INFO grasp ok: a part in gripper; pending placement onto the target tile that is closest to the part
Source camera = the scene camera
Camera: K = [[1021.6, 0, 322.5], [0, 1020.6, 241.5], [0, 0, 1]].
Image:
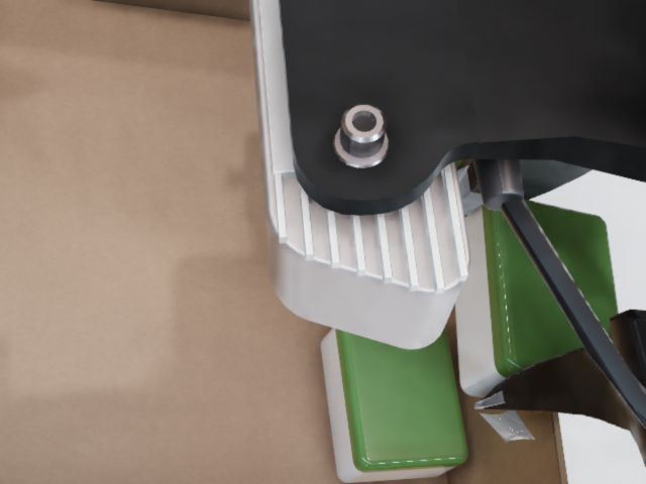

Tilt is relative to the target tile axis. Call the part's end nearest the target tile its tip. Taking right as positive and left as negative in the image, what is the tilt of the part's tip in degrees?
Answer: -7°

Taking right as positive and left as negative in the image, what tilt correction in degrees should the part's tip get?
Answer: 7°

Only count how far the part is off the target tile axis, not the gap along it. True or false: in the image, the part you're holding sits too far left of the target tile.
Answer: False

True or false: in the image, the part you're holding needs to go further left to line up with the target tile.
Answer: True

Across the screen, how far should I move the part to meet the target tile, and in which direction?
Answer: 9.7 mm to the left

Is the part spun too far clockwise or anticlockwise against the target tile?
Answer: clockwise

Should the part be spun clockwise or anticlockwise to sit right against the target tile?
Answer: anticlockwise

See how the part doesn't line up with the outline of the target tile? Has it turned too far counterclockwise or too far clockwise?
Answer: clockwise

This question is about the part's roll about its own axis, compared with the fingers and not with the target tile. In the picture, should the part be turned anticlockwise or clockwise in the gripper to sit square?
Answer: anticlockwise

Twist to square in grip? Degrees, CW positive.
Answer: -6°

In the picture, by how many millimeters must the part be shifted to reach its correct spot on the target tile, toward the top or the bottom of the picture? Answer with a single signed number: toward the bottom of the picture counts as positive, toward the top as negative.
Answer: +5.1 mm

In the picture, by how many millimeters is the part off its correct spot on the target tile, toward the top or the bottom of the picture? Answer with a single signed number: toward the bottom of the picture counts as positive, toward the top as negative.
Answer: -5.1 mm
